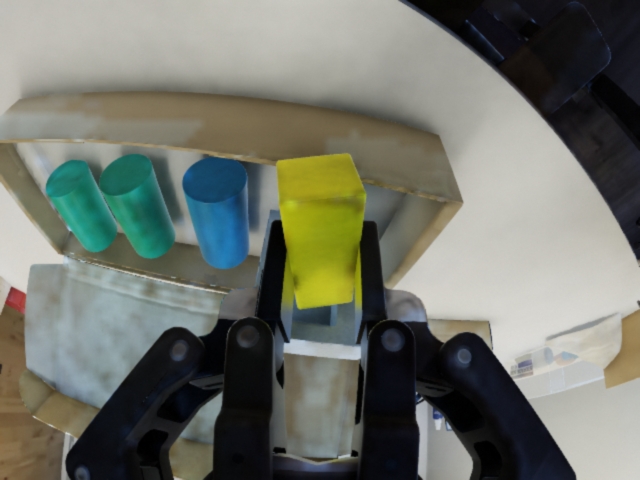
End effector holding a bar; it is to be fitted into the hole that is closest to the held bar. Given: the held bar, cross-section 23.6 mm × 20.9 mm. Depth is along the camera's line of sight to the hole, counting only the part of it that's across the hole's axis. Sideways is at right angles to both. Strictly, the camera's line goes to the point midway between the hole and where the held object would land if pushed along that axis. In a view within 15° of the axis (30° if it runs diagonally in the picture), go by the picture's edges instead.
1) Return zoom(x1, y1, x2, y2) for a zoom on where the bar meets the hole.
zoom(250, 110, 520, 380)
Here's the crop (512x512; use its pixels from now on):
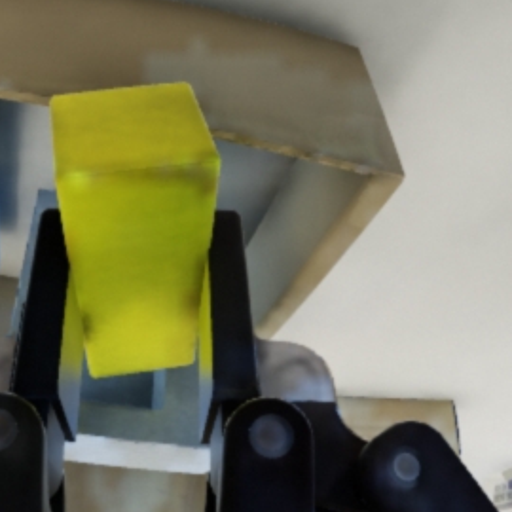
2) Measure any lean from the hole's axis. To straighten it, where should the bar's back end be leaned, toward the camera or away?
It should be leaned toward the camera.
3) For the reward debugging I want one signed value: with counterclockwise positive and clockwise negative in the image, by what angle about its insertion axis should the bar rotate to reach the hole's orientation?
-12°
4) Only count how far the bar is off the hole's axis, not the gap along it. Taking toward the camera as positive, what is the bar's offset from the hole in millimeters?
-1.6 mm
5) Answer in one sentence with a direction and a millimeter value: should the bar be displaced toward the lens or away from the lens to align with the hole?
It should be displaced 1.6 mm toward the lens.
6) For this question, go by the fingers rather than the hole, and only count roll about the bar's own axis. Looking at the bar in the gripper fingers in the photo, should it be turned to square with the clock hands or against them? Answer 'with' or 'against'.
with
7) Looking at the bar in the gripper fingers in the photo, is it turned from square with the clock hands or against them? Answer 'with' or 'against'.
against
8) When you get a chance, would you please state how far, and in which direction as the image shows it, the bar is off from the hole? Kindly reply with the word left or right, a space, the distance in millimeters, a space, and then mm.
right 3.3 mm
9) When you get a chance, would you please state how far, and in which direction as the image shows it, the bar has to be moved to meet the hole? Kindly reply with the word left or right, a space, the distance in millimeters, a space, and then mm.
left 3.3 mm
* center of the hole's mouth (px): (111, 356)
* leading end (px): (136, 333)
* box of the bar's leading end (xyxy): [81, 290, 195, 380]
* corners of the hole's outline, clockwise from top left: (63, 304), (168, 319), (163, 410), (49, 396)
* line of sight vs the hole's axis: 24°
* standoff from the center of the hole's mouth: 13.9 mm
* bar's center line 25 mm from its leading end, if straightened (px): (159, 281)
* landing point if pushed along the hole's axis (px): (125, 356)
